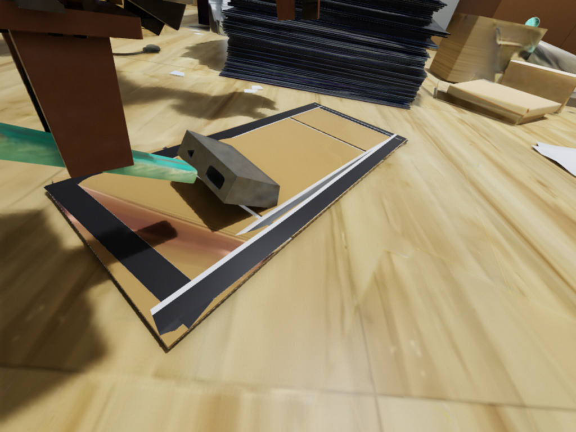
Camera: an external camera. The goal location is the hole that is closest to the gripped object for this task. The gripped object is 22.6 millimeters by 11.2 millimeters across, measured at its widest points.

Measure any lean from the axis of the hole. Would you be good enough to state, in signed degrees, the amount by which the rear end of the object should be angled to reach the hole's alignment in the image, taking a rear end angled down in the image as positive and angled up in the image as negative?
-2°
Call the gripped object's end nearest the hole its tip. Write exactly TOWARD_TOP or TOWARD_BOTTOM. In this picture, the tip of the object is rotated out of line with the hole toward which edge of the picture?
TOWARD_TOP
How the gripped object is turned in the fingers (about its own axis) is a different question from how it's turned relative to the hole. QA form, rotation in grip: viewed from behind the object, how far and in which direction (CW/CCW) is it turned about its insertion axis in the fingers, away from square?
5° CCW
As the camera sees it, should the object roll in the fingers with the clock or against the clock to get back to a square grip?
with the clock
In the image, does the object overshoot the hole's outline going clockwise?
No.
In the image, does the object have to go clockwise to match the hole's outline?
Yes.
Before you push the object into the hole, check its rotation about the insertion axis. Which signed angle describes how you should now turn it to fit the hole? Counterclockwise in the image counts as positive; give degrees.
-6°
